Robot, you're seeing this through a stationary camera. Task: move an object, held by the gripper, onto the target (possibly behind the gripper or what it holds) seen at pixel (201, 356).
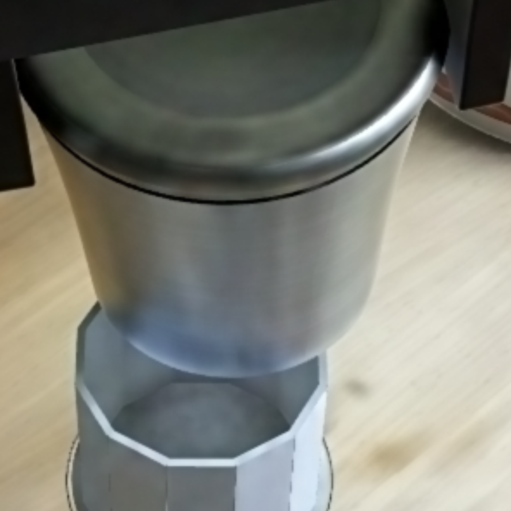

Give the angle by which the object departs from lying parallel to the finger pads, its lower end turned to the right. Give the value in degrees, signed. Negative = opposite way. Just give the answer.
-1.3
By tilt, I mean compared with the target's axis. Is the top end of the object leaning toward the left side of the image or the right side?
Left side
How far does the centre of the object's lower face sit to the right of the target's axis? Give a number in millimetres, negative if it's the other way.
5
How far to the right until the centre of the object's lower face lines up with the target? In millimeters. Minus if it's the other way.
-5
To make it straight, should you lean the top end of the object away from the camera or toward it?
toward
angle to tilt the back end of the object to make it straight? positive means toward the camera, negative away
+2.2°
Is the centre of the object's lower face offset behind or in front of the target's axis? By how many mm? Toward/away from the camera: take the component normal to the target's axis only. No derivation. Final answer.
16 mm behind
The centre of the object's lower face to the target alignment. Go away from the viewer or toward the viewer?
toward
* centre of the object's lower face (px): x=234, y=259
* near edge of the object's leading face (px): x=231, y=379
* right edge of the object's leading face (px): x=377, y=259
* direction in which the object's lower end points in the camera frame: [-0.01, 0.60, 0.80]
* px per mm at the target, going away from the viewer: 5.1
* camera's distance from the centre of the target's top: 37.5 cm
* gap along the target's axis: 5 mm
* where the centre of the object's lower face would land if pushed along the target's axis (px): x=233, y=275
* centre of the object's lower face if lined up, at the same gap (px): x=201, y=341
